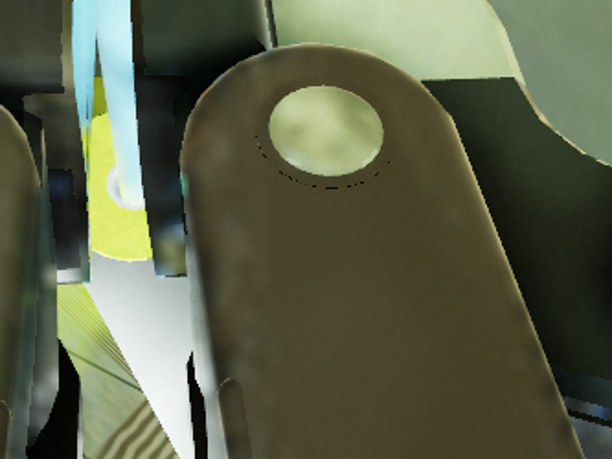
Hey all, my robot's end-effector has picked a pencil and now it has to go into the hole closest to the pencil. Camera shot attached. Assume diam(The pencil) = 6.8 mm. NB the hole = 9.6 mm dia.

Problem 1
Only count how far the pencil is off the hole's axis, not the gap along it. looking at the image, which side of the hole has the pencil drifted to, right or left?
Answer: left
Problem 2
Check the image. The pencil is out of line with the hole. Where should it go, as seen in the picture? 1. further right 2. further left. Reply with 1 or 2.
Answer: 1
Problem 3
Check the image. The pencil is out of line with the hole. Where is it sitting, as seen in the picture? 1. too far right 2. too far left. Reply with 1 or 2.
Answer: 2
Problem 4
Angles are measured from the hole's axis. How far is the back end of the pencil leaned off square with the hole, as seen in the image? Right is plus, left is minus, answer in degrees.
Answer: -8°
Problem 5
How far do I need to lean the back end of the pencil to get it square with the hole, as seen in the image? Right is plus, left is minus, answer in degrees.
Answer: 8°
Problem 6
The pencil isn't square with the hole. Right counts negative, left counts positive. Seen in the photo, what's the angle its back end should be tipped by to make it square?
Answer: -8°
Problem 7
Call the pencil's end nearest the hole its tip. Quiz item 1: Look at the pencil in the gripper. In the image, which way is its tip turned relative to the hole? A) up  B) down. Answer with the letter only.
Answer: B
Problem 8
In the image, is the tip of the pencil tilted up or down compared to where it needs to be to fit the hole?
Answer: down
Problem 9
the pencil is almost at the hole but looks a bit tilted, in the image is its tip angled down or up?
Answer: its tip is angled down.
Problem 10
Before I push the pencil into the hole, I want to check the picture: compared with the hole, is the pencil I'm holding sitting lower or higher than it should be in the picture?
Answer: lower
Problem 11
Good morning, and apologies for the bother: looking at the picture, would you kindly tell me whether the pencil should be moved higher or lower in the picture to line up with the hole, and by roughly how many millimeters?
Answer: Higher, by 1.7 mm
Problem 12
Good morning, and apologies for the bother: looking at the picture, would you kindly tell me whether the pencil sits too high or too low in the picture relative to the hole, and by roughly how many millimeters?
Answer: Too low, by 1.7 mm
